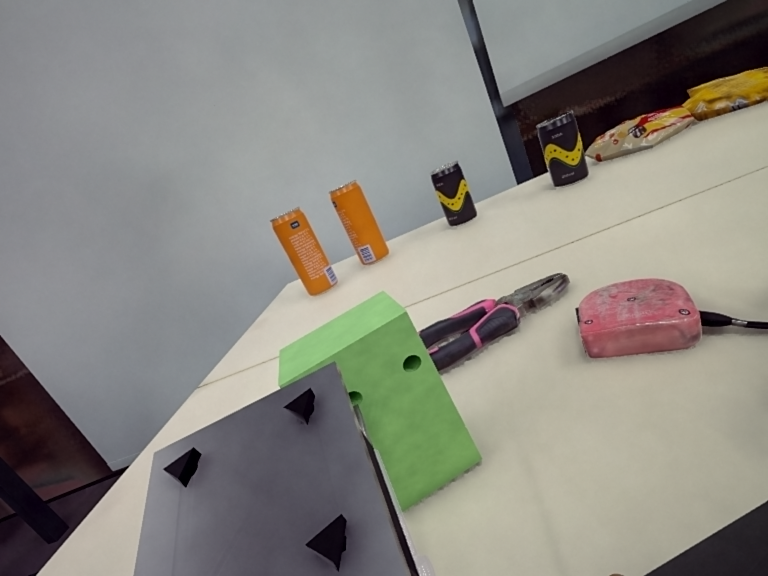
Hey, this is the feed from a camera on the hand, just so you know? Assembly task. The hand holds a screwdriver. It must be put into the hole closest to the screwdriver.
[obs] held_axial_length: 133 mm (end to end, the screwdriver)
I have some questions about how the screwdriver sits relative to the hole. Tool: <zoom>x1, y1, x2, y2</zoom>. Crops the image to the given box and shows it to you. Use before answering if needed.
<zoom>300, 360, 400, 460</zoom>
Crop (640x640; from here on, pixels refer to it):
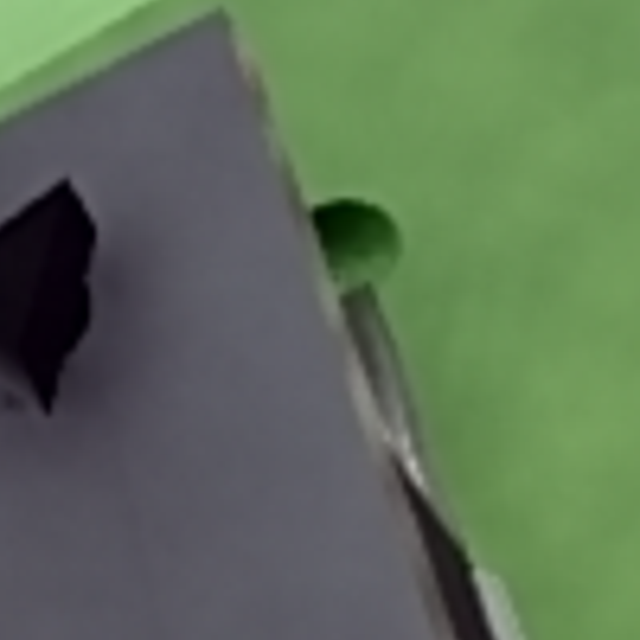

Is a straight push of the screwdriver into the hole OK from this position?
No. Tilt the screwdriver's rear end 21.6° toward the viewer, pivoting on its leading end. Then guide it straight in.

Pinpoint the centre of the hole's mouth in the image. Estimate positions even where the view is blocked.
(337, 256)

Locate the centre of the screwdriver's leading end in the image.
(348, 293)

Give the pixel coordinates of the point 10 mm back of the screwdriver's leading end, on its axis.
(392, 418)

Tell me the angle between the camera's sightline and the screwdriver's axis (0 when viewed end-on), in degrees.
52.9°

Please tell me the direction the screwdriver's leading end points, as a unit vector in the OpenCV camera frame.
[-0.34, -0.53, 0.78]

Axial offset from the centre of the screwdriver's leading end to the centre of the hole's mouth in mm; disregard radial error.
4.8 mm

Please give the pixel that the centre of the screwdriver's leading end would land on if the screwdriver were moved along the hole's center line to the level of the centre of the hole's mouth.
(336, 257)
